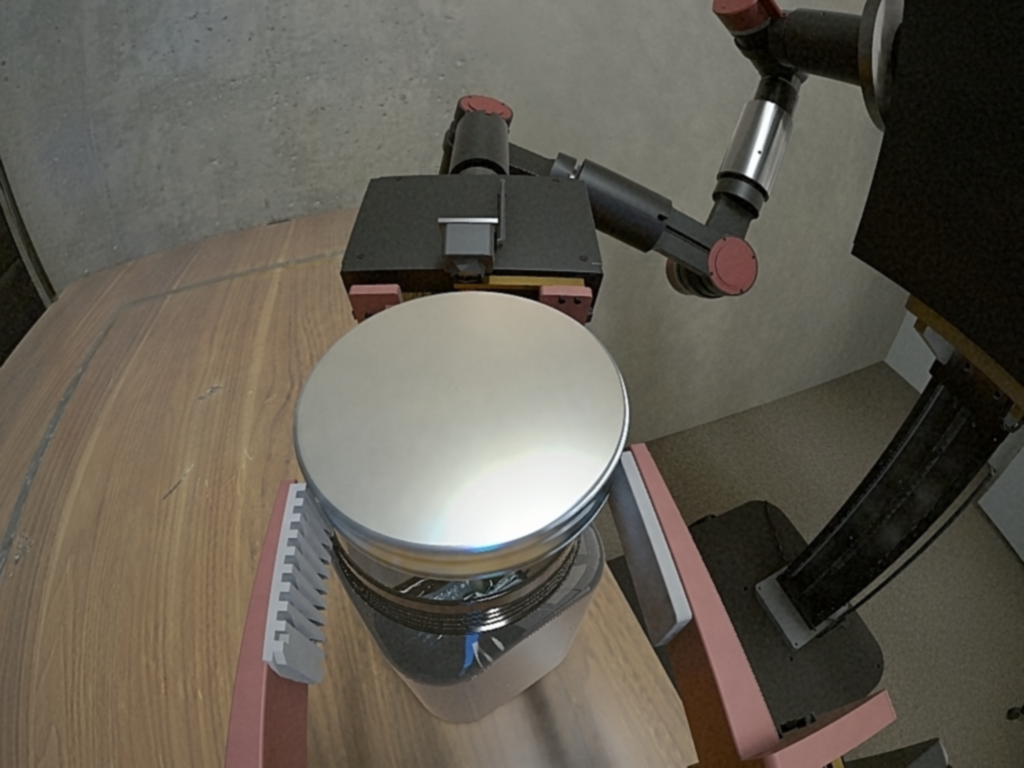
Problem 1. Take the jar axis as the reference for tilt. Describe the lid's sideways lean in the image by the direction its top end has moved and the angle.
Left, 3°

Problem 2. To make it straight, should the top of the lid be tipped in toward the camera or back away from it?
It should be tipped 7 degrees back away from the camera.

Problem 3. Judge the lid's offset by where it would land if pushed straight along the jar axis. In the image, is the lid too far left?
No

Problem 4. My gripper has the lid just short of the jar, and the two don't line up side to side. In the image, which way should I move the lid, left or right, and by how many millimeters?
Left, 4.1 mm

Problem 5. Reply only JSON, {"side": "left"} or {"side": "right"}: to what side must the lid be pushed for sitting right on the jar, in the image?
{"side": "left"}

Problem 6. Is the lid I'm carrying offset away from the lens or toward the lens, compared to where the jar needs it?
It's offset away from the lens.

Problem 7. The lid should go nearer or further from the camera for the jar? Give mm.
Nearer, 2.3 mm.

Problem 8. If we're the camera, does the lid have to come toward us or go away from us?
toward us
